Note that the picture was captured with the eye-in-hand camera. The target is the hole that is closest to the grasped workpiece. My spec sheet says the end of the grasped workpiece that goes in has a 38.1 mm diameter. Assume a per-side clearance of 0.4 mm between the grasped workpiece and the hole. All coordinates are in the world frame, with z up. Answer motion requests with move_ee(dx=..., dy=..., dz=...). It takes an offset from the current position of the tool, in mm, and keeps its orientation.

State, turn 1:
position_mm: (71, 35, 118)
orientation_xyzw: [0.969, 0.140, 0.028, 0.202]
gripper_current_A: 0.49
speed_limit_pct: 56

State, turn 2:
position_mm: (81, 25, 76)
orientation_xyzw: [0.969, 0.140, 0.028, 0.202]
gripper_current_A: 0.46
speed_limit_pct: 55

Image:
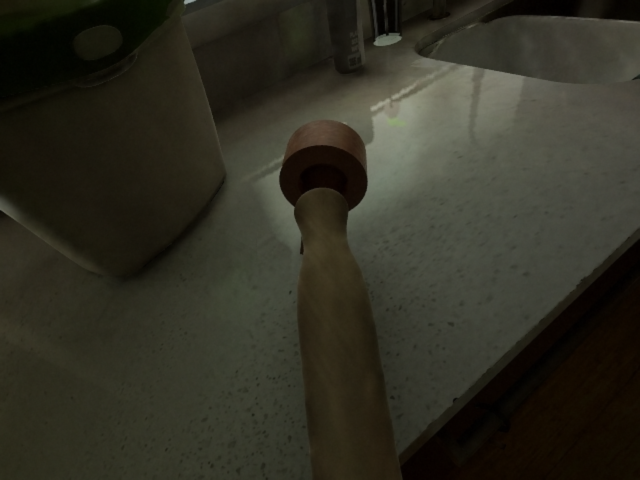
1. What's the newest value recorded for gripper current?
0.46 A
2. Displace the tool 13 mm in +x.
move_ee(dx=13, dy=0, dz=0)
